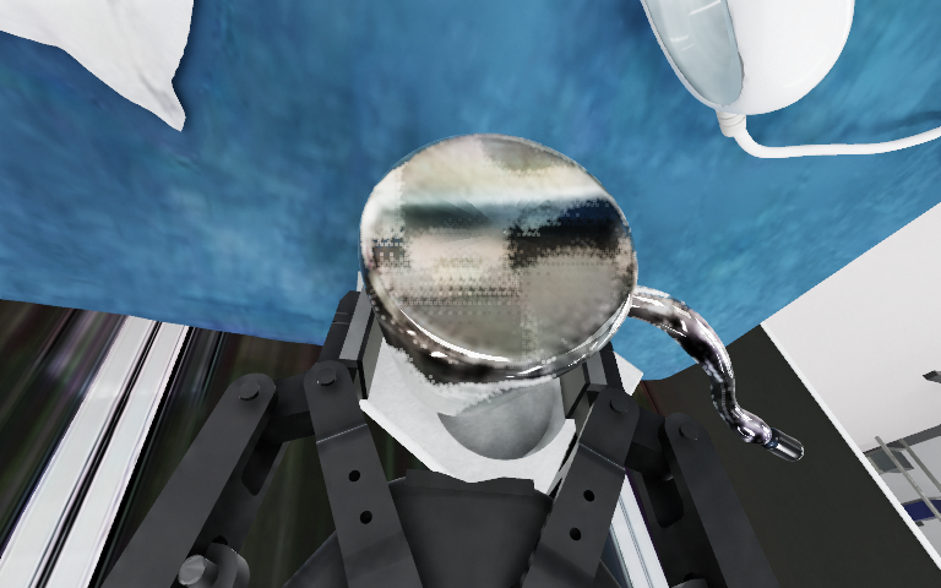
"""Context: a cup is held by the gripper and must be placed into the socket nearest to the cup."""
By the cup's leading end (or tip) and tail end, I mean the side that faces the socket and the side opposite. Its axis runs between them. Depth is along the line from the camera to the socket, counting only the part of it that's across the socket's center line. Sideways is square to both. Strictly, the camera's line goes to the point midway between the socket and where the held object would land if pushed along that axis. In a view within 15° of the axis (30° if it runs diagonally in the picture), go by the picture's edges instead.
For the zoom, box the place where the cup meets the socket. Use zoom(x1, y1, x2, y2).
zoom(210, 160, 570, 520)
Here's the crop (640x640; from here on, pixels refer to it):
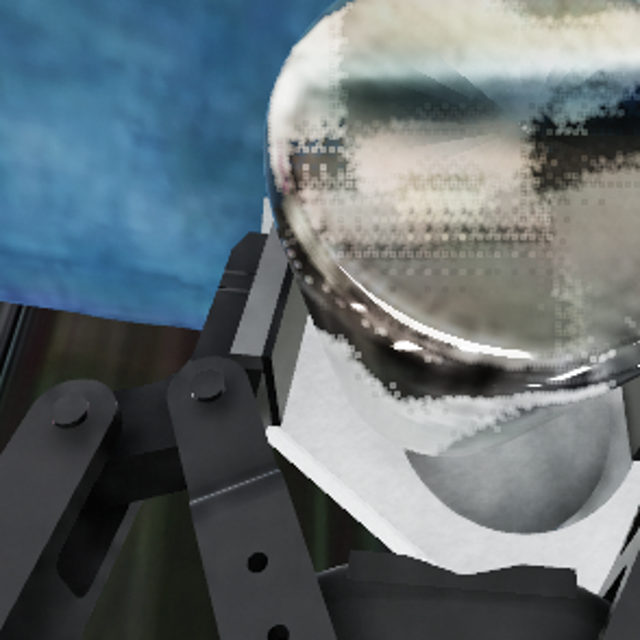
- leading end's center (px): (449, 335)
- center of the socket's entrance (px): (520, 395)
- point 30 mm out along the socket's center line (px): (547, 362)
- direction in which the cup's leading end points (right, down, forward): [-0.13, 0.44, 0.89]
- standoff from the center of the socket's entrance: 17.3 mm
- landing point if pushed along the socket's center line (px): (441, 356)
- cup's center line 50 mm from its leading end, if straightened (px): (480, 248)

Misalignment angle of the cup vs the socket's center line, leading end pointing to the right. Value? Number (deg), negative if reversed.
0

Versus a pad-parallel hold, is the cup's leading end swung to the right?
no
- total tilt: 0 degrees
